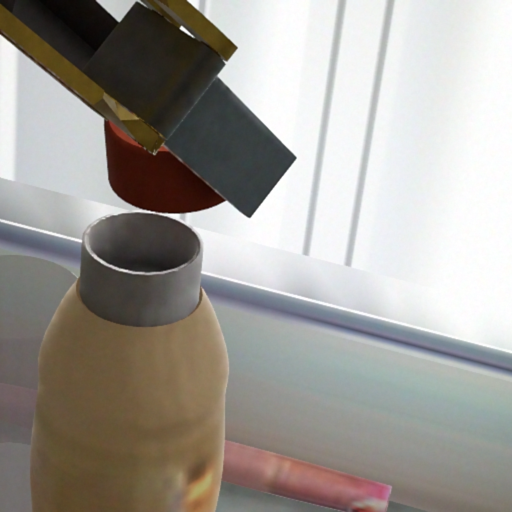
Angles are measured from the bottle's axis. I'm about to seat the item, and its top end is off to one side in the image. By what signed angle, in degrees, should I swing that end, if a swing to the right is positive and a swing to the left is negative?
7°
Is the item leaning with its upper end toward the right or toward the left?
Its upper end is leaning toward the left.
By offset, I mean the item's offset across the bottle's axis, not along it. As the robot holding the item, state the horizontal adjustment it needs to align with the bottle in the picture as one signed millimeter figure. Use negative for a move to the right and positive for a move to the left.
+8.3 mm
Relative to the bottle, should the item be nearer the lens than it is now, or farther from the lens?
Nearer
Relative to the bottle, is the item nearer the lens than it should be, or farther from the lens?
Farther
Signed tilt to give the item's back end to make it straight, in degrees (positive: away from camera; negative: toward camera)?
+5°
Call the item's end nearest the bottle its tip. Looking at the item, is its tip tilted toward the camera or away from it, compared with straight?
away
